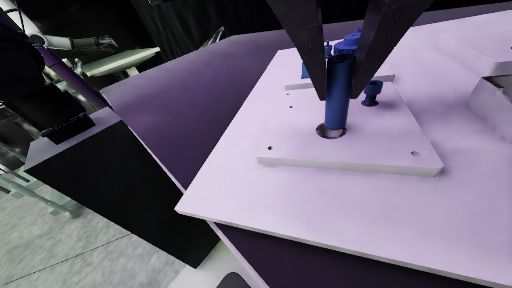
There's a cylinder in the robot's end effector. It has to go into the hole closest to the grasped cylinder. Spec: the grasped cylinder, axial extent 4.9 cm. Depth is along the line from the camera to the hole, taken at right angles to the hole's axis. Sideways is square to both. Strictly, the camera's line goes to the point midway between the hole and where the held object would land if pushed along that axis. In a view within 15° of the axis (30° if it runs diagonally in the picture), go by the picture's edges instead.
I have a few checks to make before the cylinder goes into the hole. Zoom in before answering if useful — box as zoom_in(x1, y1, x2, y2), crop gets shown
zoom_in(280, 50, 400, 170)
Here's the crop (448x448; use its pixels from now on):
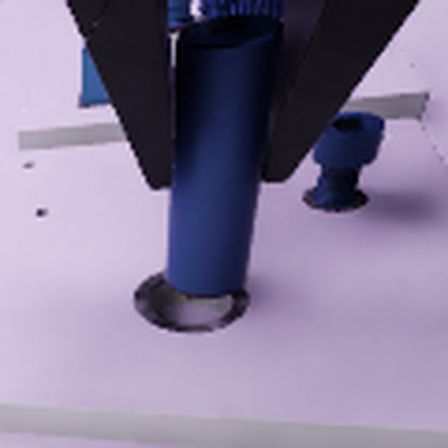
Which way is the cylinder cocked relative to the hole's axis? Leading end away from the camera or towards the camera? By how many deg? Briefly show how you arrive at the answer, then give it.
Leading end at (205, 278)
30 mm back along its center line: (217, 142)
If it were straight, that would be at (217, 143)
The difference has a component of 1.0 px away from the camera
At about 2.53 px/mm, that's 1.0 / 2.53 = 0.4 mm
Its top leans asin(0.4 / 30) = 1° that way, so its leading end points towards the camera
Final answer: 1 degree towards
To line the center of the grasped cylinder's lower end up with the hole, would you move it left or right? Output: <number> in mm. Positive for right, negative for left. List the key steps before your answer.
Leading end at (205, 278), hole at (189, 298)
Gap along the axis ≈ 2.7 mm
Pushed straight in, it lands at (204, 288)
Its miss has a component of 13.8 px right
Scale that way ≈ 5.17 px/mm
Offset = 13.8 / 5.17 = 2.7 mm
Final answer: -2.7
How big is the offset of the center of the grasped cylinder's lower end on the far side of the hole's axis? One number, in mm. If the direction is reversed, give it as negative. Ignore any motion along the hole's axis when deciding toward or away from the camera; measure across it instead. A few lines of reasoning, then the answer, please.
Leading end at (205, 278), hole at (189, 298)
Gap along the axis ≈ 2.7 mm
Pushed straight in, it lands at (204, 288)
Its miss has a component of 10.5 px away from the camera
Scale that way ≈ 2.9 px/mm
Offset = 10.5 / 2.9 = 3.6 mm
Final answer: +3.6
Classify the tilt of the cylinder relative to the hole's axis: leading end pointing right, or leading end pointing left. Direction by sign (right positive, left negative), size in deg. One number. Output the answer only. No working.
0
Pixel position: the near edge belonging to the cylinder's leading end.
(203, 300)
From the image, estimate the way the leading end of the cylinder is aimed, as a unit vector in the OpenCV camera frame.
[0.22, 0.75, 0.63]
